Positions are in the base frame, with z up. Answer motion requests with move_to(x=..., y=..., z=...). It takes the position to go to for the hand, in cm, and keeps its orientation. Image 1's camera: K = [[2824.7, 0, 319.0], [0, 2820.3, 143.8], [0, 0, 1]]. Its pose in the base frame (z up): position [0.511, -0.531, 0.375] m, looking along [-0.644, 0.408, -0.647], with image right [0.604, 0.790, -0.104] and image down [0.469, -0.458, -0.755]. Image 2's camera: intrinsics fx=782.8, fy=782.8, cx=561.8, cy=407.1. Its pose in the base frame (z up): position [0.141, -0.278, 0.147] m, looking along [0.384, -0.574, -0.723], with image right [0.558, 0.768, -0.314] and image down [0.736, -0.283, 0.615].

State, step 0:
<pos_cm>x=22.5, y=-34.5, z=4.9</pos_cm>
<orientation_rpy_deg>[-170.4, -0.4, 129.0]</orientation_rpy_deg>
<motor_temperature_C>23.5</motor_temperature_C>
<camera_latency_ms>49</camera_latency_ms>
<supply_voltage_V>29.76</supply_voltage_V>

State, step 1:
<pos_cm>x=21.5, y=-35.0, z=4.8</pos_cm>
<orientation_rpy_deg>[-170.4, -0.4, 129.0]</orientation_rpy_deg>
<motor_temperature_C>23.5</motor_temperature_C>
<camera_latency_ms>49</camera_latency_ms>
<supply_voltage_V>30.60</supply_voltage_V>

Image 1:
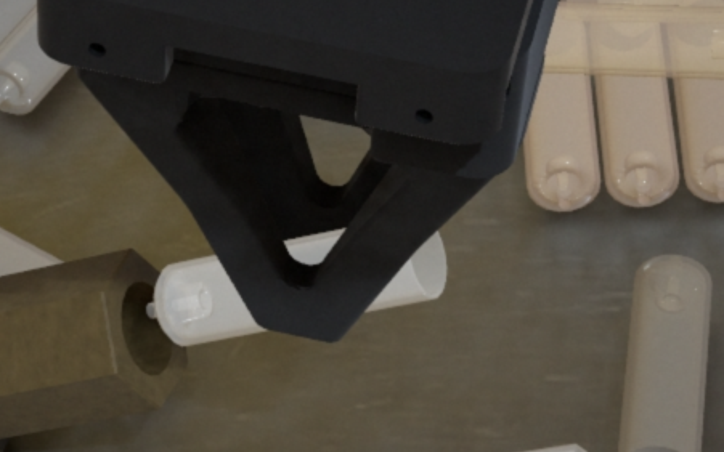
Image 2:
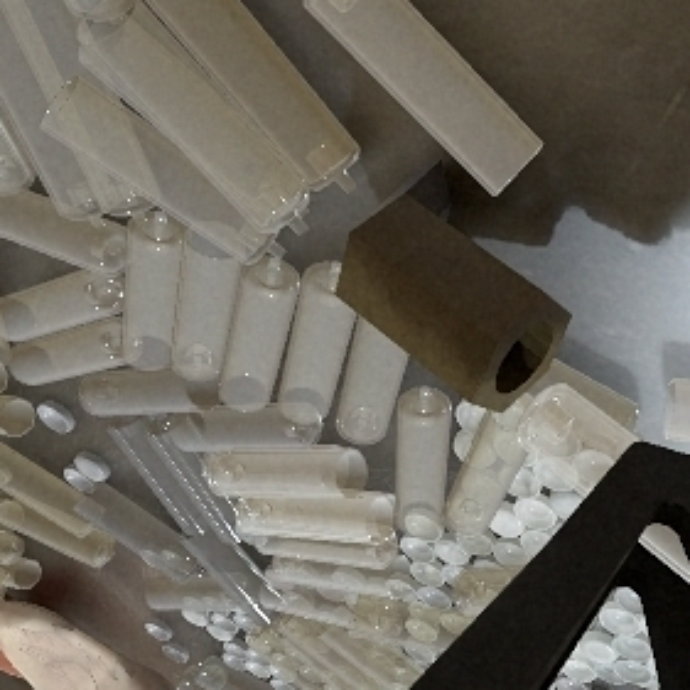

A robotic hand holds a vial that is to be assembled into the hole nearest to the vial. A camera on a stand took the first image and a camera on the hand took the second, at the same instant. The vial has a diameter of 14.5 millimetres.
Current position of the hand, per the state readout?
x=21.5, y=-35.0, z=4.8
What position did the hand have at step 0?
x=22.5, y=-34.5, z=4.9
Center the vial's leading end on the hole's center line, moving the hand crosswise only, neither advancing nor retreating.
move_to(x=21.5, y=-34.6, z=4.2)
